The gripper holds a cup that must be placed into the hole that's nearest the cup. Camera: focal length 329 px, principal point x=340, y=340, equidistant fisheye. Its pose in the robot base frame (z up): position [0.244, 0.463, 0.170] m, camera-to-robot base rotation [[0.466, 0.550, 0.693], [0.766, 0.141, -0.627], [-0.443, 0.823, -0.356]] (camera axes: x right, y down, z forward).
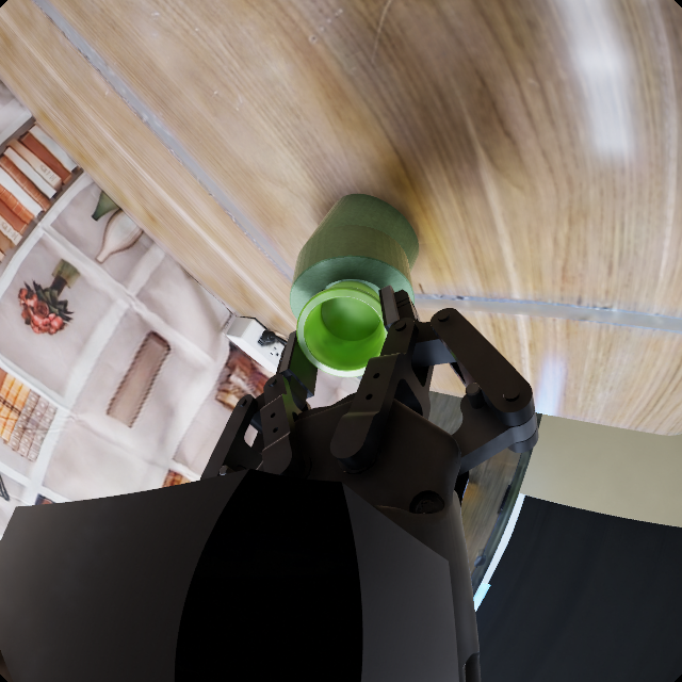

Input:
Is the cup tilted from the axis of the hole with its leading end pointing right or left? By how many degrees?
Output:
Right, 6 degrees

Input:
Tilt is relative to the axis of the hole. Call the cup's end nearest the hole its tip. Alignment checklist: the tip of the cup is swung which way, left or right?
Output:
right

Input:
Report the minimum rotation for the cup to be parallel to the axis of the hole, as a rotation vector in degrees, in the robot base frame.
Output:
[7, 23, -12]

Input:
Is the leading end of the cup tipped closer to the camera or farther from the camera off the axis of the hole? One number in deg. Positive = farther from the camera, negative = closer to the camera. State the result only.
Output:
26

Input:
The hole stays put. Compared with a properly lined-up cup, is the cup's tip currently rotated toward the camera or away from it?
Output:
The tip is rotated 26° away from the camera.

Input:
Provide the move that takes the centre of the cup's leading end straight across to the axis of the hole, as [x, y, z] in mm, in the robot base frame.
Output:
[7.0, -2.8, 1.5]

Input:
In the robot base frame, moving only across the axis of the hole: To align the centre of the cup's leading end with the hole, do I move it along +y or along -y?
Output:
-y

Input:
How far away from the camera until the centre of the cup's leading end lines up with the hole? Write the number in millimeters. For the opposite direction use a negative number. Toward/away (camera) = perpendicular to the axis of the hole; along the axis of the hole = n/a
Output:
8

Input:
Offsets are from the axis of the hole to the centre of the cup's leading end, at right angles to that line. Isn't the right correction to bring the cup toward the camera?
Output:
No

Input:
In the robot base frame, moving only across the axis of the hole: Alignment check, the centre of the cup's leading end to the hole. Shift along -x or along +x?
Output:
+x
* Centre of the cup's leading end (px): x=351, y=311
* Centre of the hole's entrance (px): x=351, y=305
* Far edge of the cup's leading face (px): x=349, y=340
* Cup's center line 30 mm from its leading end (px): x=345, y=331
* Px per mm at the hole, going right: 1.5
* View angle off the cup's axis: 22 degrees
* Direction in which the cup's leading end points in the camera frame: [0.13, -0.44, 0.89]
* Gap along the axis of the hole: 12 mm
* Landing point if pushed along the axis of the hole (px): x=351, y=297
